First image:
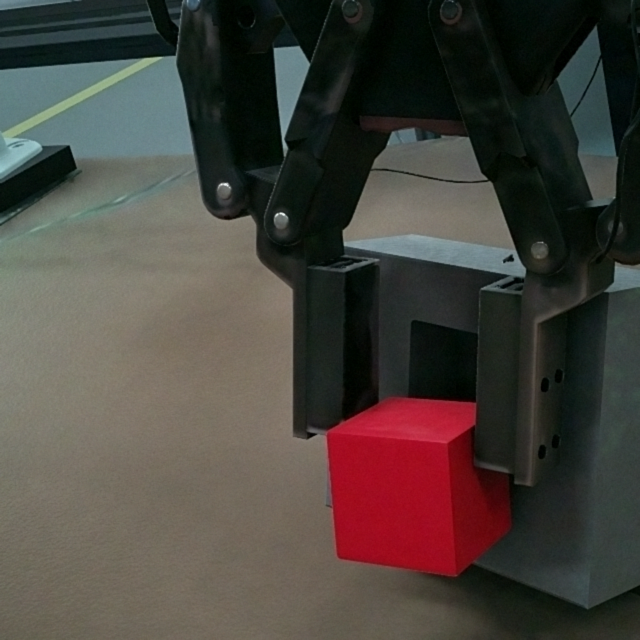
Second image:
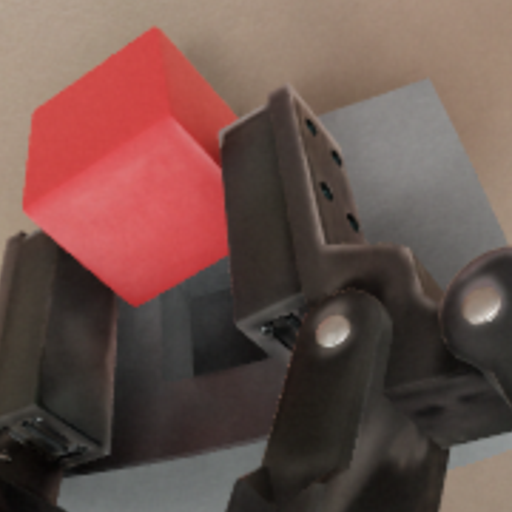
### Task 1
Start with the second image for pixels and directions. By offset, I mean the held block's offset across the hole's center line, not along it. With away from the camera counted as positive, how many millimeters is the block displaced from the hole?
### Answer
16 mm

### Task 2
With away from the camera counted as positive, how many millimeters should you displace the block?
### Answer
-16 mm

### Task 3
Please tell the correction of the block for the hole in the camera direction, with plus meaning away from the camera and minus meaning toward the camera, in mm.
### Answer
-16 mm

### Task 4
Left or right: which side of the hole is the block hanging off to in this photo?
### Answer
left

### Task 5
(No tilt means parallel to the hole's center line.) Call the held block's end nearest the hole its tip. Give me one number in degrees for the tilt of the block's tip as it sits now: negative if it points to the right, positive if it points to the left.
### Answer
-15°

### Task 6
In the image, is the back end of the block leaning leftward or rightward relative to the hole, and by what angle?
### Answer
Leftward, 15°

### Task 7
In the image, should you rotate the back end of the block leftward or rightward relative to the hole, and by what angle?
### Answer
Rightward, 15°

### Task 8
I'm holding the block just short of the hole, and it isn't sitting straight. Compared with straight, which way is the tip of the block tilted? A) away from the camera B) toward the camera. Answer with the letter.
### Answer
B

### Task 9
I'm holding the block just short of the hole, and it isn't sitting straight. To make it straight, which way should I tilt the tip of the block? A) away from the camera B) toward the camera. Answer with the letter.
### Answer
A

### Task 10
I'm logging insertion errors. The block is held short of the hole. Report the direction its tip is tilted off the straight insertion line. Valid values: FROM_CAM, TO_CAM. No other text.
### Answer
TO_CAM

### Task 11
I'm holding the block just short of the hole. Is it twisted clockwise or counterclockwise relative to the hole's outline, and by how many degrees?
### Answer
Counterclockwise, 5 degrees.

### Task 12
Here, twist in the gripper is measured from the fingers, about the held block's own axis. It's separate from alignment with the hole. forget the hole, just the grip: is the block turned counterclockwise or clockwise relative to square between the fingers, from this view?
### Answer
counterclockwise

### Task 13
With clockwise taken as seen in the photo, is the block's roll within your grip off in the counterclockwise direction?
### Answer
Yes
